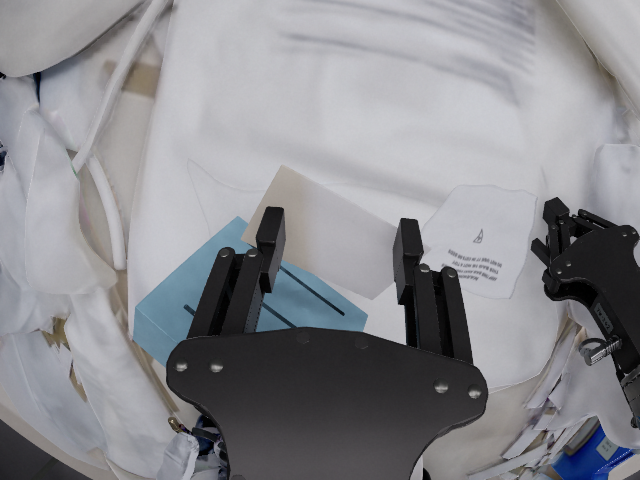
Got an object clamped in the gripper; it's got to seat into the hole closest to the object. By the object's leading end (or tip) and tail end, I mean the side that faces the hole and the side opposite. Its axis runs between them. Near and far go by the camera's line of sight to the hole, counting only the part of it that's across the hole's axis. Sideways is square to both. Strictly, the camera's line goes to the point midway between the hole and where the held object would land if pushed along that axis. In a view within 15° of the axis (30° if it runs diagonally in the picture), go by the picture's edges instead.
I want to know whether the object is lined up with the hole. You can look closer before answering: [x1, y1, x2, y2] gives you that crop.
[180, 170, 460, 450]
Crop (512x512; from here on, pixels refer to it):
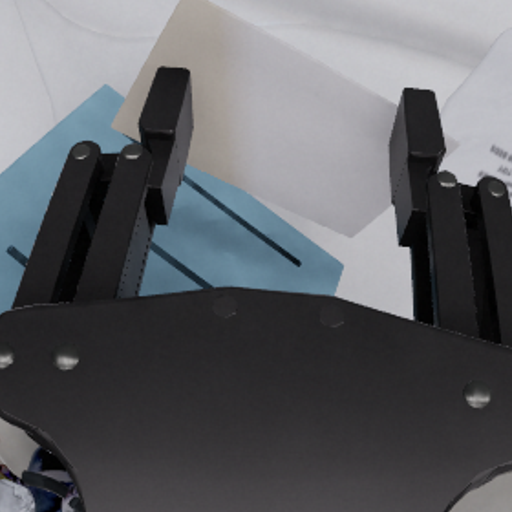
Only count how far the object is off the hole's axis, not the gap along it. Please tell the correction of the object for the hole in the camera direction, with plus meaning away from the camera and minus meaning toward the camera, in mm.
-6.7 mm
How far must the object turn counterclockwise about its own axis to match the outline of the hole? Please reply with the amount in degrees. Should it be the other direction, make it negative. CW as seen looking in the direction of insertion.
-17
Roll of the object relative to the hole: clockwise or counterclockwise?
Counterclockwise
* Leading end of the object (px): [238, 187]
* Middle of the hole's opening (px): [171, 260]
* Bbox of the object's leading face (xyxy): [111, 126, 350, 238]
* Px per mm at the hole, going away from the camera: 2.7
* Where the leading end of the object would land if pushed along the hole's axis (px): [183, 248]
